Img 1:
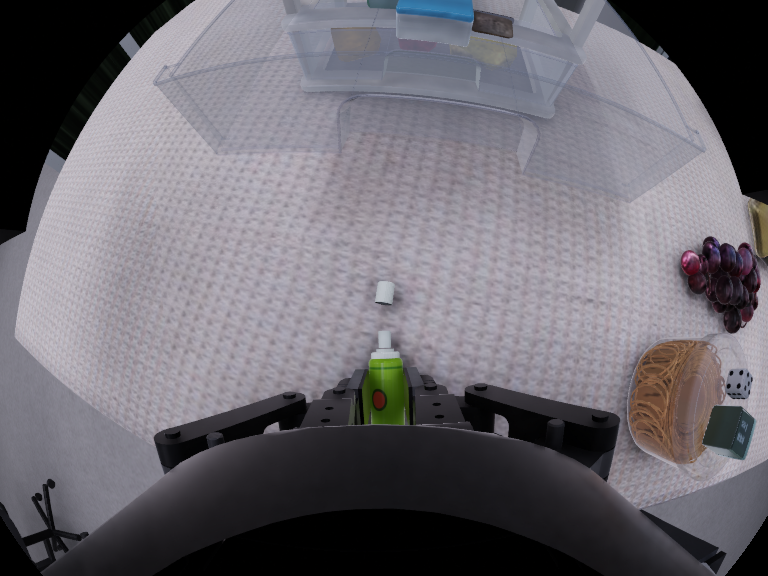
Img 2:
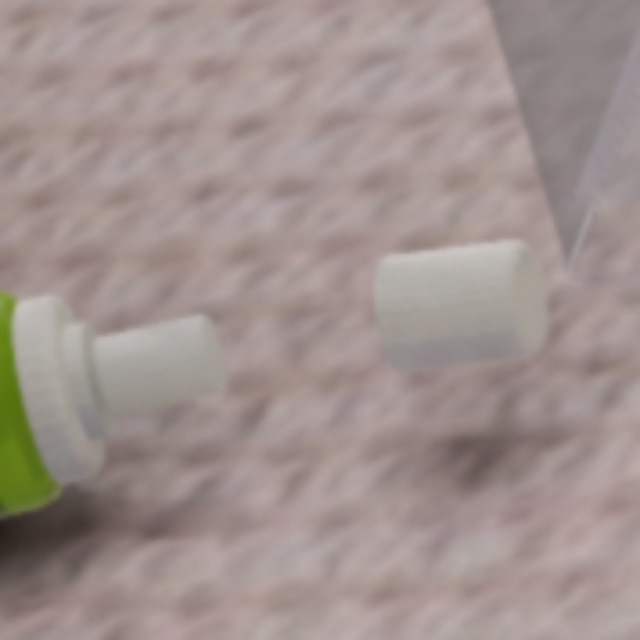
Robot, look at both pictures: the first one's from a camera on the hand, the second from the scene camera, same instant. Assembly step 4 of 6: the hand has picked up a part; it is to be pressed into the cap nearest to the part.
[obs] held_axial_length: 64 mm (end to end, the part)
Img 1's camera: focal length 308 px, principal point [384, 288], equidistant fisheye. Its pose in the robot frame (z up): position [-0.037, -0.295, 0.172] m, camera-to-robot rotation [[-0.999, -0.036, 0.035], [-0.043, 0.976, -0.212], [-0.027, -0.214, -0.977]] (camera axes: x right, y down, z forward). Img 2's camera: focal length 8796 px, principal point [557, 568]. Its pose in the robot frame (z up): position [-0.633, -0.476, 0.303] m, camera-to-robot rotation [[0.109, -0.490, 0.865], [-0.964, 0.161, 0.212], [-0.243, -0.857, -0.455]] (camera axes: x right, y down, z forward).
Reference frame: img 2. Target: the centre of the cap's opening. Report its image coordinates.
[394, 314]
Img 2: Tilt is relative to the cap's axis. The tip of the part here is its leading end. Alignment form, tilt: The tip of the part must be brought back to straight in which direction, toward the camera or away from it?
The tip must be brought back 9° toward the camera.
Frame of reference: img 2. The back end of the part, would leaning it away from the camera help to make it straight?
Yes
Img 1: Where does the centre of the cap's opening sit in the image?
[383, 303]
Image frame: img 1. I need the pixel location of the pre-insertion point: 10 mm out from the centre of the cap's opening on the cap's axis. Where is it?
[380, 322]
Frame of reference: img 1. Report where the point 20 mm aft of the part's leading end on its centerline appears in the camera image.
[386, 369]
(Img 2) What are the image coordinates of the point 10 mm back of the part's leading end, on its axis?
[91, 381]
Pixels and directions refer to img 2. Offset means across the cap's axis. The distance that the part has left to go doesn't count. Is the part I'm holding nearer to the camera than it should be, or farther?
It's nearer than it should be.
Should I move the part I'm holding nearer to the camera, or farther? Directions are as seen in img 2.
I should move it farther.
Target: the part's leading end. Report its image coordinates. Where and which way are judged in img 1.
[384, 331]
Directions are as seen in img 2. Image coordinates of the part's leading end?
[214, 353]
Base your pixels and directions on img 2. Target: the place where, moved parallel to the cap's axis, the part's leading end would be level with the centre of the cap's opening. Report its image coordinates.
[387, 331]
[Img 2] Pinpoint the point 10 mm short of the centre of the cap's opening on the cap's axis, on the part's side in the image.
[274, 329]
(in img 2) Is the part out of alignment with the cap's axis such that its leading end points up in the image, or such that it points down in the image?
up
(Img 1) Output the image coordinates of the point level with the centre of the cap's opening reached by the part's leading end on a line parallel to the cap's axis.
[388, 304]
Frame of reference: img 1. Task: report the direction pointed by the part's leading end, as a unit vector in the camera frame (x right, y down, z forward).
[-0.04, -0.98, 0.19]
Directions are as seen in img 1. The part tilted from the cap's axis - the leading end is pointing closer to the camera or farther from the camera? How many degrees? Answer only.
1 deg closer
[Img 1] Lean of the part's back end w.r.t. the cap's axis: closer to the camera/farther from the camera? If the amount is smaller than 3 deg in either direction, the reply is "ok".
ok
